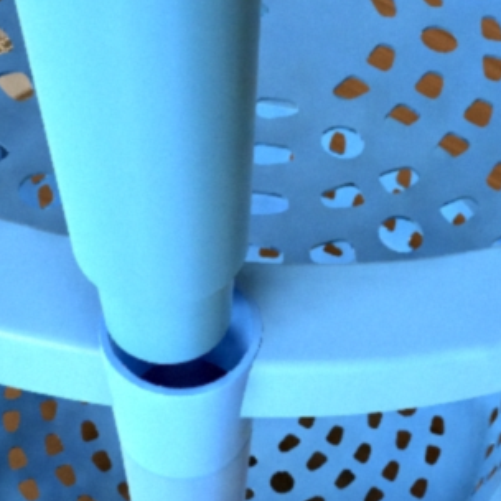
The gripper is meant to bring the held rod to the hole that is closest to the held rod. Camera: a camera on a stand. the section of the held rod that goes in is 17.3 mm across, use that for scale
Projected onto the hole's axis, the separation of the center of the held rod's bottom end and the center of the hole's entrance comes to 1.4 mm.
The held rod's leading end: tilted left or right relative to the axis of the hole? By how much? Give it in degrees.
1° right
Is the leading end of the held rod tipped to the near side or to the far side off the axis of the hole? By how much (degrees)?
1° to the far side
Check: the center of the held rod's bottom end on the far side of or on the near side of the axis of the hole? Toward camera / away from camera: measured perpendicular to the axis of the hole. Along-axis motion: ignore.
far side
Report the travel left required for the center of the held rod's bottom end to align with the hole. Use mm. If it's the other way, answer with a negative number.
-1.7
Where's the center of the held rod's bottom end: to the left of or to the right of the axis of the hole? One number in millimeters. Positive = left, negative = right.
1.7
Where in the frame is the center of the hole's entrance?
(182, 326)
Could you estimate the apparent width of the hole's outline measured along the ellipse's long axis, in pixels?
142
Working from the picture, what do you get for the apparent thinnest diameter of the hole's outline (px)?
117
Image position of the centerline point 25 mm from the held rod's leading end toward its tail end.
(159, 202)
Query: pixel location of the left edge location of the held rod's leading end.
(104, 315)
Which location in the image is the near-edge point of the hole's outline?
(185, 387)
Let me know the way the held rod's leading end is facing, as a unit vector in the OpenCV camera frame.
[-0.20, 0.51, 0.84]
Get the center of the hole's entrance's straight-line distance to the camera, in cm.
13.8 cm
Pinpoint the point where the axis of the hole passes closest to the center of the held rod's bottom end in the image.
(182, 321)
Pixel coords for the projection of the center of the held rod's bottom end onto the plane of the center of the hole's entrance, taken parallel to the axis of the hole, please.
(169, 317)
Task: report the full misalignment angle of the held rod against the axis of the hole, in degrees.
1
